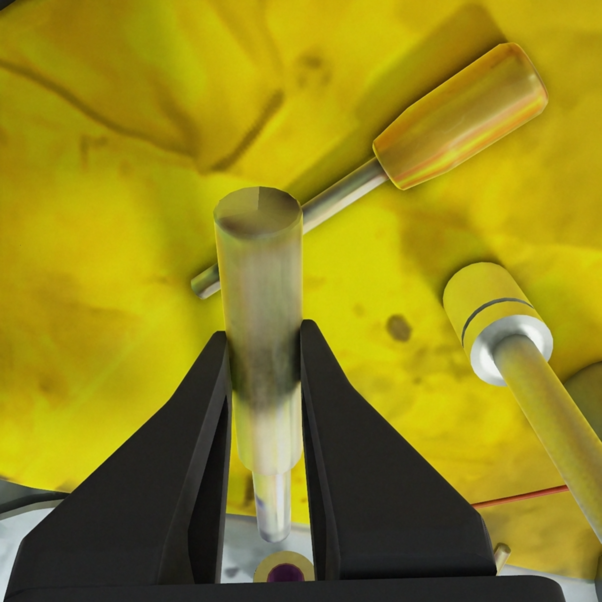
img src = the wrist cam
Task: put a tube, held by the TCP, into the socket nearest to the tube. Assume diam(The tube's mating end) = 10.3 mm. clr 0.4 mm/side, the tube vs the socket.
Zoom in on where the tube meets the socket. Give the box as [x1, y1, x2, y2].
[150, 402, 350, 602]
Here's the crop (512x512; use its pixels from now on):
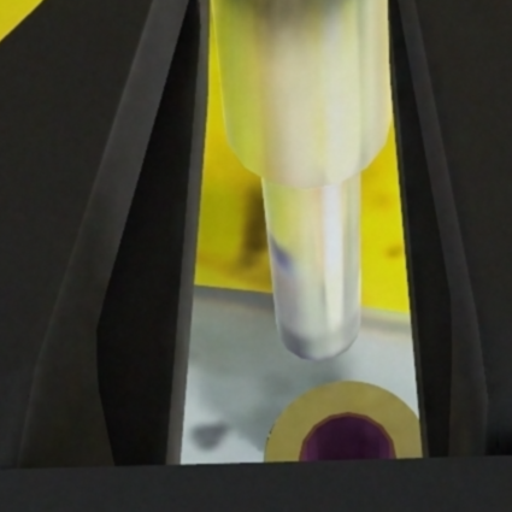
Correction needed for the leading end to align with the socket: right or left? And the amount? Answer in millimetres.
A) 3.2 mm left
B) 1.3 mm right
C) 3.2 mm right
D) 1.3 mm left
C
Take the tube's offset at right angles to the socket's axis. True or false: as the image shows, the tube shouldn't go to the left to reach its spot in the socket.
True
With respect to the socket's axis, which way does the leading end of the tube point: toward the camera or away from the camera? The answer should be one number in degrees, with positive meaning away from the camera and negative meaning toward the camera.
-1
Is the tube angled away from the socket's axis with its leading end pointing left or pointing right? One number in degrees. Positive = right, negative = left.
+1
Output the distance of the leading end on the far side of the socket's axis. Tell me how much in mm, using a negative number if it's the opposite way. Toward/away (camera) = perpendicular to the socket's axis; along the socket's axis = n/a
+6.0
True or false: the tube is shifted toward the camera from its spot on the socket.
False
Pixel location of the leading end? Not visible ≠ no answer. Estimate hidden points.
x=318, y=324
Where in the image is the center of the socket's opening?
x=347, y=458
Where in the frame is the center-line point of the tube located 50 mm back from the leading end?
x=305, y=63
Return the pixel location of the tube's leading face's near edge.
x=319, y=363
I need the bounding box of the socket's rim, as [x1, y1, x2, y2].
[303, 416, 391, 502]
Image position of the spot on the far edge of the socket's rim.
x=346, y=415
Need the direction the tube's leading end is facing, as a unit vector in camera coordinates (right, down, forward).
[0.00, 0.74, 0.67]
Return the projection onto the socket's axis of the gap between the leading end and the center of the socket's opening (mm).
22.3 mm
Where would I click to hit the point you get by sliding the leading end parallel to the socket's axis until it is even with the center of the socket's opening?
x=321, y=413
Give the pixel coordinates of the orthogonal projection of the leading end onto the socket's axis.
x=346, y=371
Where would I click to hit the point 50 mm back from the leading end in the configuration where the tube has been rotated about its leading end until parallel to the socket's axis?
x=310, y=72
